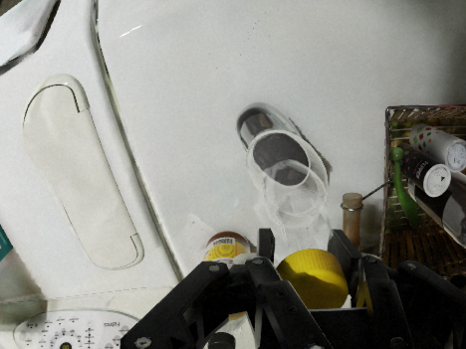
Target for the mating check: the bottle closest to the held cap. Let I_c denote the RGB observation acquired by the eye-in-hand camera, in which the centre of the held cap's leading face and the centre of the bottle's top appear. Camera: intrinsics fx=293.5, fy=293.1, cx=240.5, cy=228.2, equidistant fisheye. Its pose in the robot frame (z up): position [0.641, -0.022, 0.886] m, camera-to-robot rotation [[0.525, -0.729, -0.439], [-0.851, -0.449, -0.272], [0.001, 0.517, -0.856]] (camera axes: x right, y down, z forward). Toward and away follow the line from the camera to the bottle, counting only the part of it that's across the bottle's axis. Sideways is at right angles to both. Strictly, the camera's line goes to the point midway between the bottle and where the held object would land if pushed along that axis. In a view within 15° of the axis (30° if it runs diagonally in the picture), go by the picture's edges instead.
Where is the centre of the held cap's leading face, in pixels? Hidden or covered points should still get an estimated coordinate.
[307, 276]
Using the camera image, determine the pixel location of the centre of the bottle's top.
[308, 232]
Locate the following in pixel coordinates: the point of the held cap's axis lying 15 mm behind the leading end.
[312, 297]
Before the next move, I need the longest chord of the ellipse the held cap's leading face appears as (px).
69 px
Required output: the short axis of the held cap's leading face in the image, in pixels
51 px
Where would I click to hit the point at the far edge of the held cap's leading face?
[314, 299]
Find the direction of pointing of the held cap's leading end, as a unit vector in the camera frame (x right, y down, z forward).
[0.01, -0.51, 0.86]
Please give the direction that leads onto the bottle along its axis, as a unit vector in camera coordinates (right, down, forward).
[0.00, -0.52, 0.86]
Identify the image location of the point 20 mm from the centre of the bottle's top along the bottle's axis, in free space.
[316, 254]
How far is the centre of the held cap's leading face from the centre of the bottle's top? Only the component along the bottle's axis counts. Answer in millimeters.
20 mm
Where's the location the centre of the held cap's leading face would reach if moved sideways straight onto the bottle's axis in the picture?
[316, 254]
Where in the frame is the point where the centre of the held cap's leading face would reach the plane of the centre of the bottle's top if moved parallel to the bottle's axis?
[300, 252]
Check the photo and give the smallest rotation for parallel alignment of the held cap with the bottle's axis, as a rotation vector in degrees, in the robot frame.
[1, 0, 0]
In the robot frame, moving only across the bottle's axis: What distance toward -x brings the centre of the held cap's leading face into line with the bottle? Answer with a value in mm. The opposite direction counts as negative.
-13
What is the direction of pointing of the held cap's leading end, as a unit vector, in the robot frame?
[0.00, -0.01, -1.00]
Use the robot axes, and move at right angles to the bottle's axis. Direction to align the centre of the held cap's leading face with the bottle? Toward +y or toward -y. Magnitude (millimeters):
+y, 5 mm
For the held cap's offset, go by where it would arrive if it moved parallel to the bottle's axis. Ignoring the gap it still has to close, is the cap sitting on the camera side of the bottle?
No
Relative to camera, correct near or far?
Near
